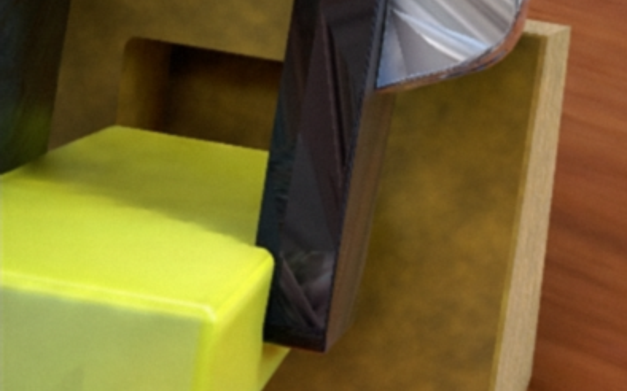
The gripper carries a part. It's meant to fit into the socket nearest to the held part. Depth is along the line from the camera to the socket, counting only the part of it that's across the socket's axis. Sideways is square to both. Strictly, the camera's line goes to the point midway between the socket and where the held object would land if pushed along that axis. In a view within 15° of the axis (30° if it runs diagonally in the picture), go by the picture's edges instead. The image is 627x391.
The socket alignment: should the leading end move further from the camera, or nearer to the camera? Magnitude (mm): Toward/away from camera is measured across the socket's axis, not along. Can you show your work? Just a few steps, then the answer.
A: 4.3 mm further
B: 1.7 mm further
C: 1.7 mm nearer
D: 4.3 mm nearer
Leading end at [225, 206], socket at [247, 134]
Gap along the axis ≈ 4.7 mm
Pushed straight in, it lands at [239, 199]
Its miss has a component of 34.7 px further from the camera
Scale that way ≈ 8.0 px/mm
Offset = 34.7 / 8.0 = 4.3 mm
Answer: D

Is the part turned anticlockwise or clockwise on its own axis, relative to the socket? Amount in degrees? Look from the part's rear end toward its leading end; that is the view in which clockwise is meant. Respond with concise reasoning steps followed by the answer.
Across its leading end, its midline runs from [99, 185] to [349, 227]
Matched to the socket, that would run from [99, 187] to [349, 224]
So it's rolled about 1° clockwise
Answer: Clockwise, 1°

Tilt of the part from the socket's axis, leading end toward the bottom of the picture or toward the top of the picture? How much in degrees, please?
Up, 4°

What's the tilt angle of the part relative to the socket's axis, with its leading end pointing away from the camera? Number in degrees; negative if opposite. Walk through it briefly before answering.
If it were straight, the part would be seen about 23° from end-on
It's seen about 19° from end-on
Its rear end leans 23 - 19 = 4° nearer to the camera, so its leading end points further from the camera
Answer: 4

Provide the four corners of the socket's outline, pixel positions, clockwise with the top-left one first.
[123, 34], [390, 79], [371, 232], [109, 186]

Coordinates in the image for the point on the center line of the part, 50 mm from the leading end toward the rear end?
[56, 336]

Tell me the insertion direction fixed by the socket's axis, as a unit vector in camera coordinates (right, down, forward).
[0.09, -0.18, 0.98]

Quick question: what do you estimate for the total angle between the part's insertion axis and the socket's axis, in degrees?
6°
